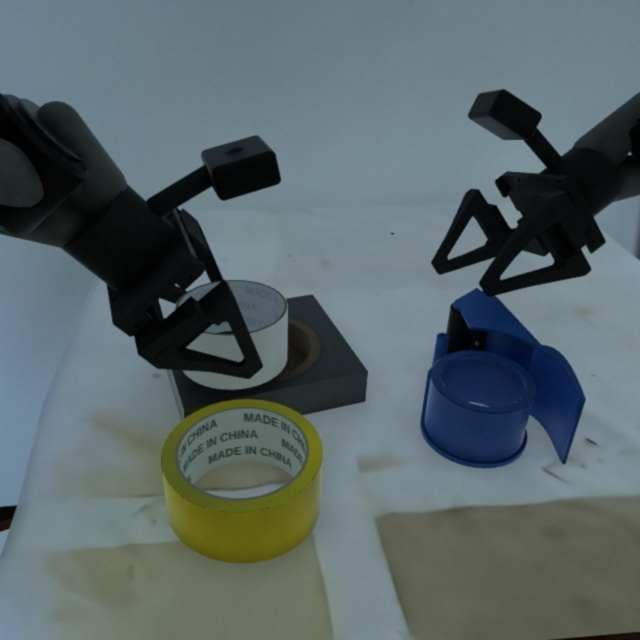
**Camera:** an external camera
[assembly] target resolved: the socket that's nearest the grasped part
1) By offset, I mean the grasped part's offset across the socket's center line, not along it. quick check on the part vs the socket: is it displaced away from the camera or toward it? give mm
toward the camera, 18.7 mm
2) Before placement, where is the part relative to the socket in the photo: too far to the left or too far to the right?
It's too far to the left.
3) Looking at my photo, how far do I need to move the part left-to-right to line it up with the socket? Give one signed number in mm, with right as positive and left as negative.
+19.3 mm
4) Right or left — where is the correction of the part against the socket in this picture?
Right
